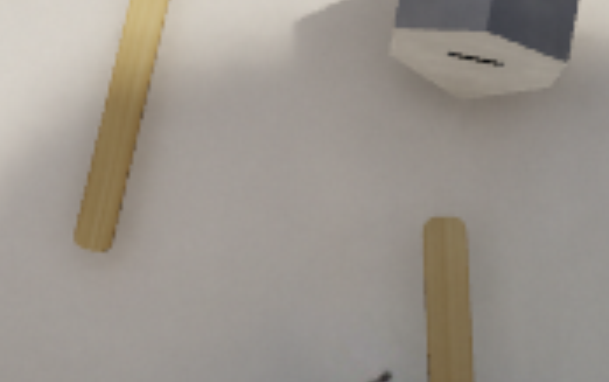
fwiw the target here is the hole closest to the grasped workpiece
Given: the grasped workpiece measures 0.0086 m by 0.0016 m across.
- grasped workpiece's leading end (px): [443, 217]
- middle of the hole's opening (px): [475, 59]
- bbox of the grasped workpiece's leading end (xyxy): [422, 216, 464, 218]
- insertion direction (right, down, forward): [0.20, -0.97, 0.14]
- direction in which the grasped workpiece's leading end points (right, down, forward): [-0.04, -0.99, 0.17]
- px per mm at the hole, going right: 5.0
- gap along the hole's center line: 33 mm
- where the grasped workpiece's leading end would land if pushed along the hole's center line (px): [475, 55]
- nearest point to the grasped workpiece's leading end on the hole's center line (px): [444, 219]

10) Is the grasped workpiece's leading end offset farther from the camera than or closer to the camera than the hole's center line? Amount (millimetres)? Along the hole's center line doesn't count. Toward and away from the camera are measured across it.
Can't tell exactly from this view: probably between 12 mm closer and 1 mm closer. I'd look again from closer, or from another side.

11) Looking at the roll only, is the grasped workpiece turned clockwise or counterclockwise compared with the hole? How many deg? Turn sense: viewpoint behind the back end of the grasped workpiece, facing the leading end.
Can't tell exactly from this view: probably between 32.0° clockwise and 5.0° counterclockwise. A closer look or another angle would help.

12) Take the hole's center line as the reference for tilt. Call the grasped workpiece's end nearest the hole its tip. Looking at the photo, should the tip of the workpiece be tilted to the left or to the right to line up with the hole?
To the right.

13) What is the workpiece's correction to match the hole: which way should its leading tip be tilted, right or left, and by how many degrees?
Right, 13.4 degrees
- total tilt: 13.5°
